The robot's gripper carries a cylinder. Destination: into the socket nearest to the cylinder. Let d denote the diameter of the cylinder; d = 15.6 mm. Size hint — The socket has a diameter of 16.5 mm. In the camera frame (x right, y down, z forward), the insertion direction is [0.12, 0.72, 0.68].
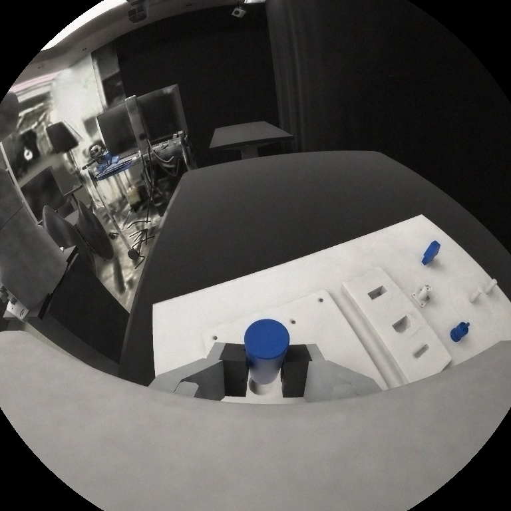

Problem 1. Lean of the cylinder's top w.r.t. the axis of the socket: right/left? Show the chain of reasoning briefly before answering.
Leading end at (263, 371)
30 mm back along its center line: (265, 355)
If it were straight, that would be at (258, 354)
The difference has a component of 7.5 px right
At about 2.39 px/mm, that's 7.5 / 2.39 = 3.1 mm
Its top leans asin(3.1 / 30) = 6° that way, so its leading end points left
=> right
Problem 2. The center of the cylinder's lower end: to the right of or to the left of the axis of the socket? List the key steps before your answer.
Leading end at (263, 371), socket at (261, 383)
Gap along the axis ≈ 27.7 mm
Pushed straight in, it lands at (267, 380)
Its miss has a component of 6.2 px right
Scale that way ≈ 1.51 px/mm
Offset = 6.2 / 1.51 = 4.1 mm
=> right
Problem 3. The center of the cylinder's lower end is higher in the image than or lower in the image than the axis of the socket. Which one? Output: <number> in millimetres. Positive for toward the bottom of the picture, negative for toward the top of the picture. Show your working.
Leading end at (263, 371), socket at (261, 383)
Gap along the axis ≈ 27.7 mm
Pushed straight in, it lands at (267, 380)
Its miss has a component of 2.4 px toward the top of the picture
Scale that way ≈ 1.39 px/mm
Offset = 2.4 / 1.39 = 1.7 mm
=> -1.7
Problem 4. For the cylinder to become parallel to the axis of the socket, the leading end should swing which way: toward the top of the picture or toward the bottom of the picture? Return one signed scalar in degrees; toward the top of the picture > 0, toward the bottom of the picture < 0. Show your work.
Leading end at (263, 371)
30 mm back along its center line: (265, 355)
If it were straight, that would be at (258, 354)
The difference has a component of 0.4 px toward the bottom of the picture
At about 2.18 px/mm, that's 0.4 / 2.18 = 0.2 mm
Its top leans asin(0.2 / 30) = 0° that way
=> 0
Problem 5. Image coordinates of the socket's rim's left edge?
(248, 383)
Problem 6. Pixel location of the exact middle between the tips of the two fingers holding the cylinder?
(265, 356)
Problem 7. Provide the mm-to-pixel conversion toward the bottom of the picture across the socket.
1.4
